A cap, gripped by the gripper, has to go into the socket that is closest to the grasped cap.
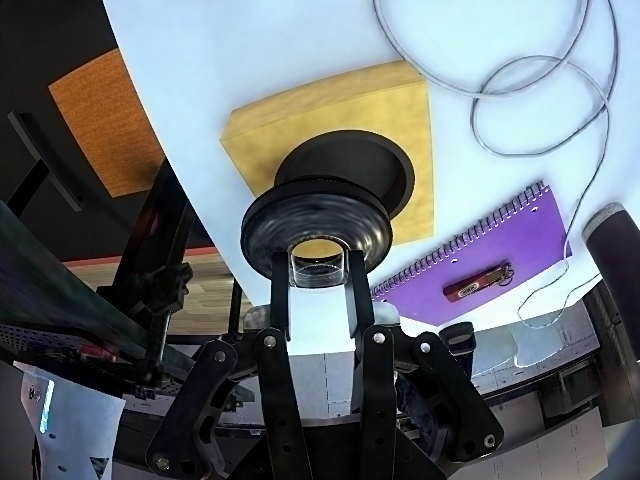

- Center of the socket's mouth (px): (345, 191)
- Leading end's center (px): (315, 226)
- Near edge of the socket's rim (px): (342, 138)
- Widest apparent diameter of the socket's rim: 125 px
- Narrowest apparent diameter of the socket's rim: 92 px
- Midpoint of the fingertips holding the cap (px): (317, 262)
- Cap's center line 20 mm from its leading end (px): (317, 256)
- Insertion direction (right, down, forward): [-0.05, -0.78, 0.62]
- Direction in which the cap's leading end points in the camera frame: [-0.05, -0.76, 0.64]
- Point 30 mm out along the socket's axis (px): (351, 228)
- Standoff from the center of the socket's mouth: 32 mm
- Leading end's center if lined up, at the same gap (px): (352, 231)
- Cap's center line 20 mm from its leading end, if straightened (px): (317, 257)
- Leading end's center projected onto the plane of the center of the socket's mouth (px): (313, 187)
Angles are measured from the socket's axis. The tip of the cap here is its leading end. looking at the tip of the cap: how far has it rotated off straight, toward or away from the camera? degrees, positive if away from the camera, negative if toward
+2°
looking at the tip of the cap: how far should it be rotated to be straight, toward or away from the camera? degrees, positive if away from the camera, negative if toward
-2°
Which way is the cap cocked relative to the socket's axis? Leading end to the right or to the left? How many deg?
0 degrees
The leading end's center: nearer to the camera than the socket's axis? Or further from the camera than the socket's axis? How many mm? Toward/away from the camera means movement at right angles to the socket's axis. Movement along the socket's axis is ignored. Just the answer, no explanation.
7 mm nearer
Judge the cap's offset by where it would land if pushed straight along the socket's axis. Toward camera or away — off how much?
7 mm toward the camera.
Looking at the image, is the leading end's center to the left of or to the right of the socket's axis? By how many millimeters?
19 mm left
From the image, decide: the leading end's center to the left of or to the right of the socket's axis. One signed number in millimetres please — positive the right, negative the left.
-19
